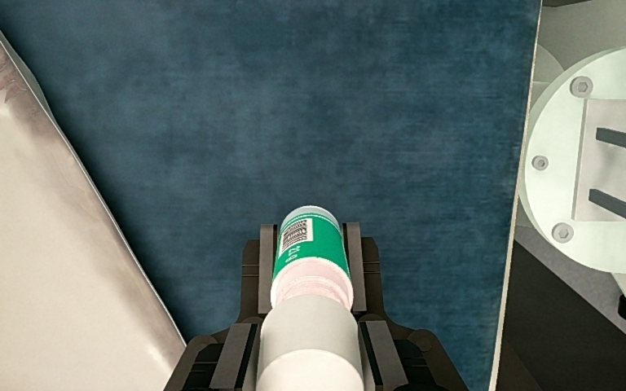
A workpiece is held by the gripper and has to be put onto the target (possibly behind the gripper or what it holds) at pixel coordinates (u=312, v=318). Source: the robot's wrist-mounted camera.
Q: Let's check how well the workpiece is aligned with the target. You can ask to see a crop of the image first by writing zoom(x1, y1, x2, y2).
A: zoom(220, 221, 390, 391)
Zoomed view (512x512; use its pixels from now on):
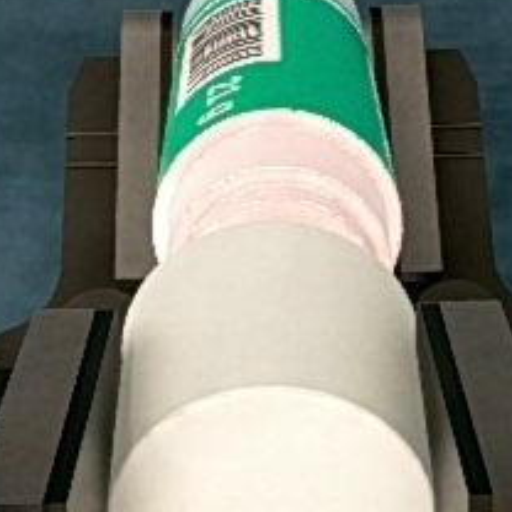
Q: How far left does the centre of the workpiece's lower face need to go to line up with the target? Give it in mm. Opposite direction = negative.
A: -1
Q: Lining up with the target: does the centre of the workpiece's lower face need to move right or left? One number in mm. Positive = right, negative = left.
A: +1
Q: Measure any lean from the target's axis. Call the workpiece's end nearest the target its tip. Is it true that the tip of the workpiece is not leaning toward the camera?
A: No
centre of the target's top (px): (279, 292)
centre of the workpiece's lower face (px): (271, 347)
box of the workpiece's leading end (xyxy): [123, 219, 419, 468]
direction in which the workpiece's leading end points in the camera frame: [-0.01, -0.37, 0.93]
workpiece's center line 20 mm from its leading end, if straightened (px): (275, 460)
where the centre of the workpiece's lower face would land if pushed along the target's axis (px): (269, 290)
